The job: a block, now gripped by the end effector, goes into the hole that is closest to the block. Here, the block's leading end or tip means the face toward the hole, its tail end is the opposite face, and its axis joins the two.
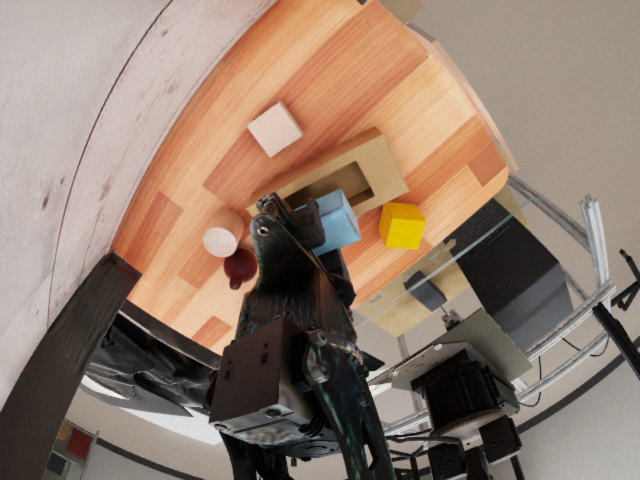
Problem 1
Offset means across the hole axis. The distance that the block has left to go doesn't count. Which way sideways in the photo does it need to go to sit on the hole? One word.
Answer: right
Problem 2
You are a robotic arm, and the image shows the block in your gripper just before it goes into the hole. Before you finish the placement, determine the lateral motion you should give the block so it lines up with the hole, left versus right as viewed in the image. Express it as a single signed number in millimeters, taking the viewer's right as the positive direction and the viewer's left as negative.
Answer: +11.8 mm
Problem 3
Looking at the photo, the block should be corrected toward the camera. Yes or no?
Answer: Yes
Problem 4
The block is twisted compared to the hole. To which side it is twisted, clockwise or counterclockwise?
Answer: Clockwise
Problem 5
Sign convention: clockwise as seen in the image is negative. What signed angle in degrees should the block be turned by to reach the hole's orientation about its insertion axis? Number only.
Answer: 2.4
